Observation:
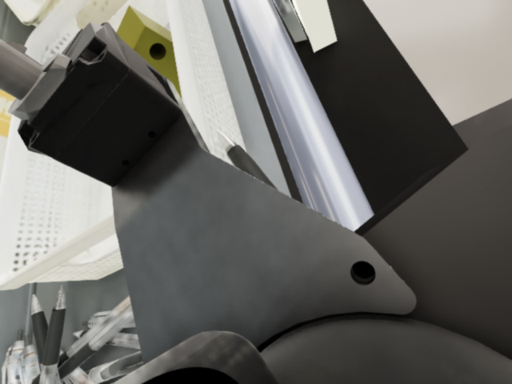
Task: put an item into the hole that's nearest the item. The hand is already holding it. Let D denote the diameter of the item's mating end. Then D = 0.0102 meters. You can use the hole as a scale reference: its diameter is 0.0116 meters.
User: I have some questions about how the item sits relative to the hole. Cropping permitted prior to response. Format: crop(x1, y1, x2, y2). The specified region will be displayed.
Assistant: crop(80, 0, 280, 200)
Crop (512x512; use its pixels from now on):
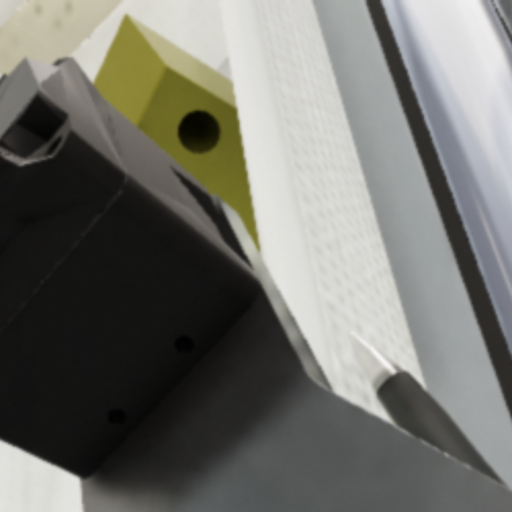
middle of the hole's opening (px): [199, 132]
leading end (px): [350, 334]
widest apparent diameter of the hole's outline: 44 px
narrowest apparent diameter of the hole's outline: 42 px
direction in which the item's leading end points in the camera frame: [-0.59, -0.74, 0.32]
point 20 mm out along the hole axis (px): [224, 165]
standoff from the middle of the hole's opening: 94.2 mm
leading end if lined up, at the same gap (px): [344, 326]
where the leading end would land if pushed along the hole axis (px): [205, 140]
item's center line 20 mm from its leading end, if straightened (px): [393, 392]
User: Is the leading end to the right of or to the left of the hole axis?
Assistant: right
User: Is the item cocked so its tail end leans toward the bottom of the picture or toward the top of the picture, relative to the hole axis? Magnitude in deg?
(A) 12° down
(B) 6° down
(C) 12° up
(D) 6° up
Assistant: A
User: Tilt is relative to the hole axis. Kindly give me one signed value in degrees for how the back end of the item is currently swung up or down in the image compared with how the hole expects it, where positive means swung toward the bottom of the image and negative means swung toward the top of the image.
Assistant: +12°
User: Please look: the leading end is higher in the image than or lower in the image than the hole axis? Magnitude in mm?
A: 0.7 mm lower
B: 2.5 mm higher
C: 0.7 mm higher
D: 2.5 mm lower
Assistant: D
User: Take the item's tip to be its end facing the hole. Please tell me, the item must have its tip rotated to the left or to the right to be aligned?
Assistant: To the right.
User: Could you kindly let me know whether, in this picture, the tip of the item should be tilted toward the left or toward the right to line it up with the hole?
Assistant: The tip should be tilted toward the right.
